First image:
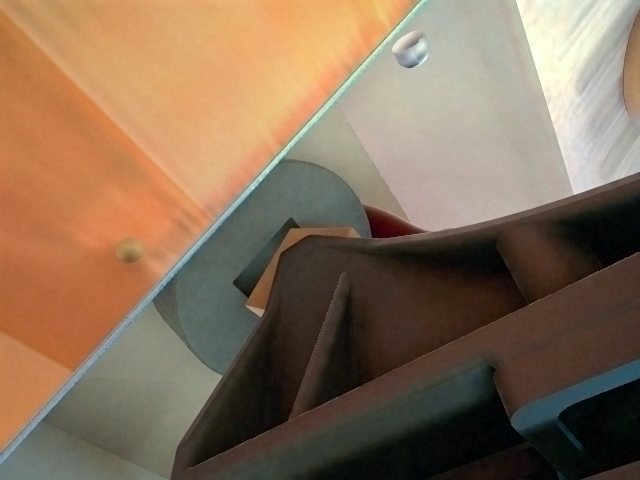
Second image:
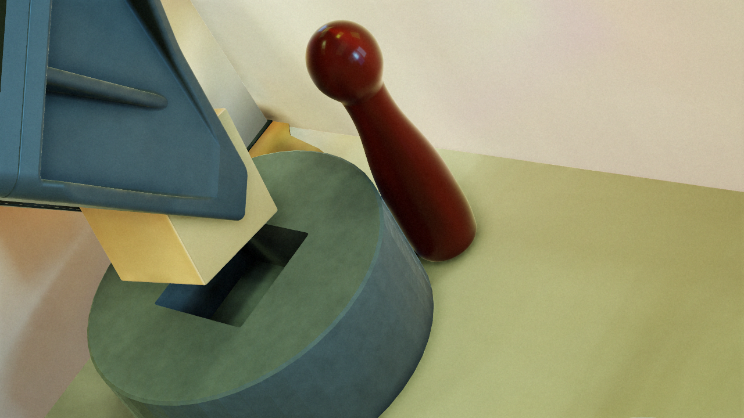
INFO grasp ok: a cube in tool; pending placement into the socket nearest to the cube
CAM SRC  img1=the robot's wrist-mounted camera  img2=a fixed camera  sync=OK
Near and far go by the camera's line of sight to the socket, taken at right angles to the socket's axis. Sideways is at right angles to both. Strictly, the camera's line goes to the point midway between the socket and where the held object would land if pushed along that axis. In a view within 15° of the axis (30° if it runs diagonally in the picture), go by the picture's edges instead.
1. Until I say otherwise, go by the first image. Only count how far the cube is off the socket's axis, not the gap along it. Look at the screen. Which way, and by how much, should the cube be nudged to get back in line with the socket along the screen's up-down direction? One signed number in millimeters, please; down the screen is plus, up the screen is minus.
-2.3 mm

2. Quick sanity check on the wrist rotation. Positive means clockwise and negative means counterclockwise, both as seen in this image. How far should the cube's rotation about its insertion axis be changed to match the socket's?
5°

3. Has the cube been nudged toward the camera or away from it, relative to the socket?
Toward it

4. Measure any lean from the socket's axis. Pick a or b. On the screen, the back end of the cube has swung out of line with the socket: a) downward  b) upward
b

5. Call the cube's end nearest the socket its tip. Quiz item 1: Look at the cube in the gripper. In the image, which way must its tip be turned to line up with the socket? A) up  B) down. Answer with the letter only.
A
